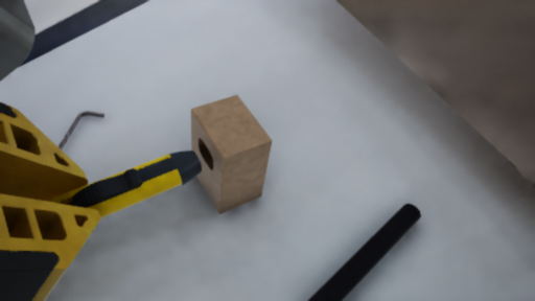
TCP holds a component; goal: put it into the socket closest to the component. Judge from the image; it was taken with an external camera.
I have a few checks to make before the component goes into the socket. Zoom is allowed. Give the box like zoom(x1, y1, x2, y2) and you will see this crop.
zoom(40, 71, 270, 301)
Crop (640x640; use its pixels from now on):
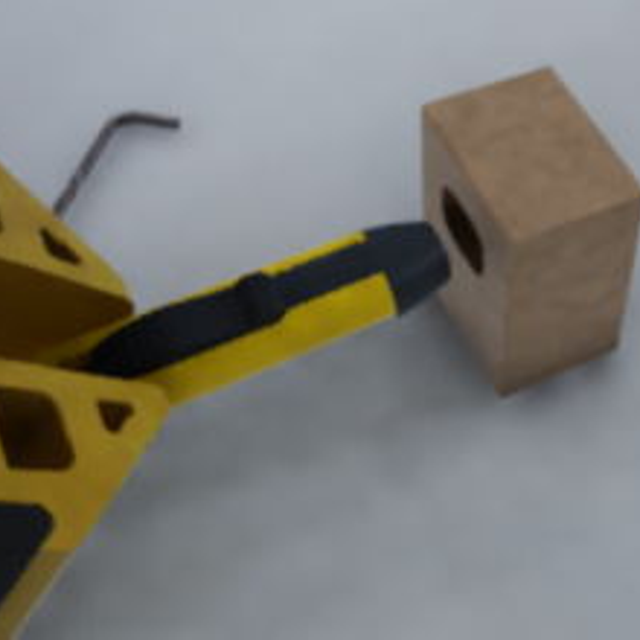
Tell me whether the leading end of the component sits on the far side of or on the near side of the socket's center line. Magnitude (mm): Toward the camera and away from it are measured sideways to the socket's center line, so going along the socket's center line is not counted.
near side, 8.4 mm
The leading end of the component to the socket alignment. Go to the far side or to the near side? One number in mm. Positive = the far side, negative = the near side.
8.4
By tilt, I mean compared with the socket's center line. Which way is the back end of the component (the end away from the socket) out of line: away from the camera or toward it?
Away from the camera
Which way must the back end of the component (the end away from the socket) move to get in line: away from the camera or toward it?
Toward it
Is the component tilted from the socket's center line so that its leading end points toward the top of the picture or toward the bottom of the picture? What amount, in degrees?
up, 2°
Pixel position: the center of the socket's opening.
x=462, y=231
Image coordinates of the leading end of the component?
x=441, y=249
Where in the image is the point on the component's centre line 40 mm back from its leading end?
x=183, y=352
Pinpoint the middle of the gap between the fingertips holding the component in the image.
x=134, y=368
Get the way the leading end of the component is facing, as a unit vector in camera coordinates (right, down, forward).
[0.87, -0.36, 0.33]
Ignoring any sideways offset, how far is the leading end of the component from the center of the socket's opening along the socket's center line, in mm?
6.7 mm
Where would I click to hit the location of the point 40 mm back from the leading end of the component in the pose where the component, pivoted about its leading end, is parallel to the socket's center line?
x=180, y=343
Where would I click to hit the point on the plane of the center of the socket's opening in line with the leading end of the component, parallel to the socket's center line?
x=480, y=235
